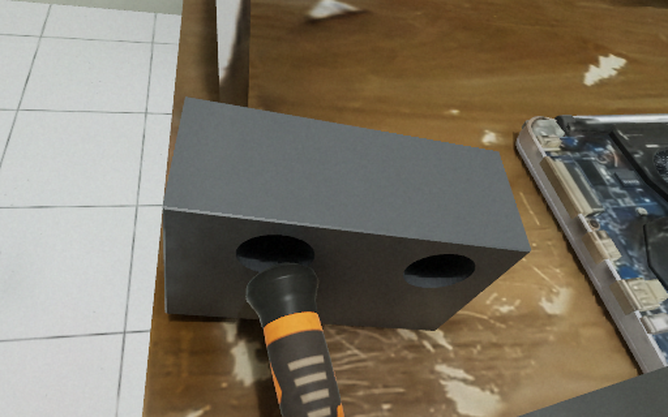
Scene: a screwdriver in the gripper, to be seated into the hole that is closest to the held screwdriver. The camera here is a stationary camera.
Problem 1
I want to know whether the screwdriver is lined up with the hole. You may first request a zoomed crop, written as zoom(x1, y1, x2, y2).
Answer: zoom(160, 147, 430, 417)
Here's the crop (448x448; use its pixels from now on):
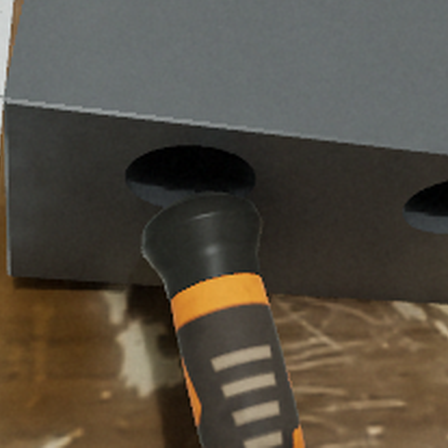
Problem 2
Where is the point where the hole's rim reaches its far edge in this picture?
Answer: (190, 210)
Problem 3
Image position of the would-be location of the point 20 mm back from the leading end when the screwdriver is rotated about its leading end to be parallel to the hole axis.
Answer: (190, 314)
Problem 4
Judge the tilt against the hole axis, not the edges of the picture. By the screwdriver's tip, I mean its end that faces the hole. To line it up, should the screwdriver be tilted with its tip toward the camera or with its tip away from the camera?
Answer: Tilt it 5° with its tip away from the camera.
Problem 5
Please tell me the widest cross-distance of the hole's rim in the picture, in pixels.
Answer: 131
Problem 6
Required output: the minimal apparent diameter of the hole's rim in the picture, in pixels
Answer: 65
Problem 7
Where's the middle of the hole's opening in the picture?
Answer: (191, 180)
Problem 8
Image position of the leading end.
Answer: (194, 201)
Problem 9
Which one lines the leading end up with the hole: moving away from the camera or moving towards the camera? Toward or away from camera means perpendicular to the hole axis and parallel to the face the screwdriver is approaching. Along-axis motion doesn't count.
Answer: Towards
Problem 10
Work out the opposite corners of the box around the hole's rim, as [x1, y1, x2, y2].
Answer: [124, 145, 255, 210]
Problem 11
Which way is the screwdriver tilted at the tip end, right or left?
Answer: Left
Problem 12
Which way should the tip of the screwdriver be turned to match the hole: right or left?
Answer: Right
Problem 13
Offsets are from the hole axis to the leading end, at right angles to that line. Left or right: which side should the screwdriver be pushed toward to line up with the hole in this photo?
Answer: left
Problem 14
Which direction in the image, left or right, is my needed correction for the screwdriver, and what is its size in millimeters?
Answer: Left, 0.7 mm
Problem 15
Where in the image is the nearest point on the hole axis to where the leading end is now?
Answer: (190, 186)
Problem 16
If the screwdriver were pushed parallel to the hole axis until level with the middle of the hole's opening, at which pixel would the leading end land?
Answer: (194, 194)
